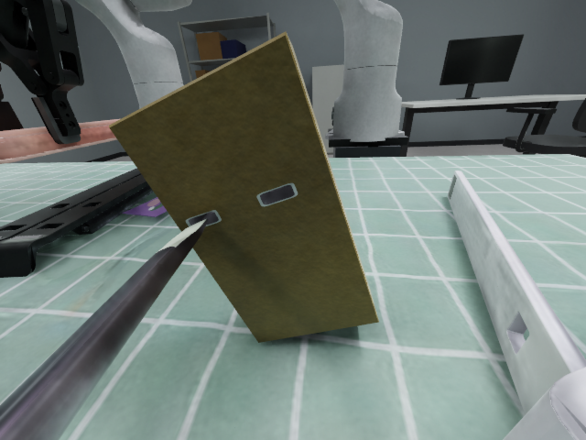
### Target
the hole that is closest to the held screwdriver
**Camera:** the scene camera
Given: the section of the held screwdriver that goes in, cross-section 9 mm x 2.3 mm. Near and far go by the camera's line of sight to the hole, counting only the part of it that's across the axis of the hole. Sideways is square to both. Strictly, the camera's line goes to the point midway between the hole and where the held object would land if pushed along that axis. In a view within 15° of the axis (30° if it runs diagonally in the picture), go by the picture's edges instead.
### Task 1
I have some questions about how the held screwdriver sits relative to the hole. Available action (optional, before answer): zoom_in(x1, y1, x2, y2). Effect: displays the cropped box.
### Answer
zoom_in(110, 190, 230, 310)
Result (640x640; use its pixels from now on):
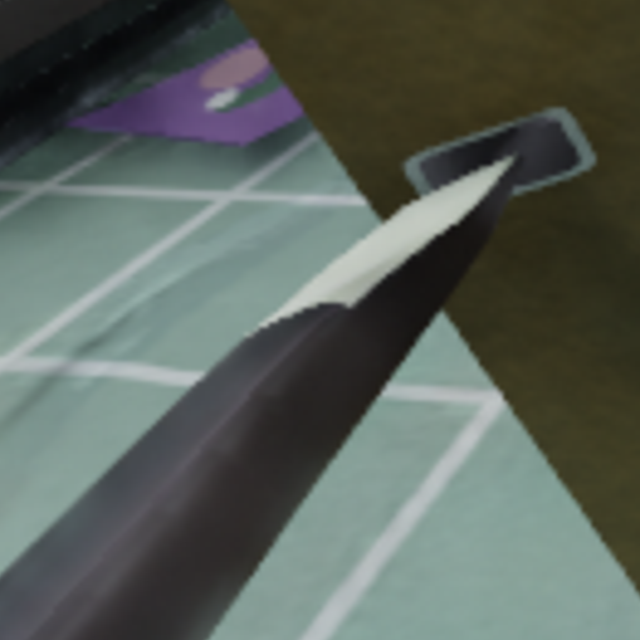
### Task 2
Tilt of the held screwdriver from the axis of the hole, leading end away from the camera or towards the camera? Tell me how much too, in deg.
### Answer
away, 18.3°
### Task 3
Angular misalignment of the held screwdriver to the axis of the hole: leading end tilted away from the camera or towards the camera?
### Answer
away
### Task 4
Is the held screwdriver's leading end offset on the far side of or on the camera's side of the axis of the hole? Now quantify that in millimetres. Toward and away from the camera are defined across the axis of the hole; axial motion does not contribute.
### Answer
far side, 1.1 mm
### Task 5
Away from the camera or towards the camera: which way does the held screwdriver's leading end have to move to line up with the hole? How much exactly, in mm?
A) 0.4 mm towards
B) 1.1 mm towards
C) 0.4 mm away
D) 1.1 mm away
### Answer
B
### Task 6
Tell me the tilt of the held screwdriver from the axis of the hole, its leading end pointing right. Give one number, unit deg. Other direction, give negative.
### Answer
-1.2
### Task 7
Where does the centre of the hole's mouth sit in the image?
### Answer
(499, 163)
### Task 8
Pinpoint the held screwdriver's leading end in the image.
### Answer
(465, 185)
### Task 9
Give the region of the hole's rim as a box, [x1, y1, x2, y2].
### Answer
[413, 112, 585, 212]
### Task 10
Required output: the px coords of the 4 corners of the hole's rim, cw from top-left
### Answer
(413, 161), (553, 112), (585, 165), (447, 212)
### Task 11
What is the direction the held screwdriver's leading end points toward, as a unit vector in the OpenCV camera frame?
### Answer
[-0.15, -0.27, 0.95]
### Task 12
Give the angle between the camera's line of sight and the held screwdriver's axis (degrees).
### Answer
21.7°
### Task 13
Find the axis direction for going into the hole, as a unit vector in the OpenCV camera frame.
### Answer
[0.09, -0.47, 0.88]
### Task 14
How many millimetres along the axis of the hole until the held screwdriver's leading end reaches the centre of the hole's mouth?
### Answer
2.3 mm
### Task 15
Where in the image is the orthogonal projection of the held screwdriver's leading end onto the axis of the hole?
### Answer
(483, 180)
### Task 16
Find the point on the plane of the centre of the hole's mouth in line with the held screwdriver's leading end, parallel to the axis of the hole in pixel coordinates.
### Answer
(481, 168)
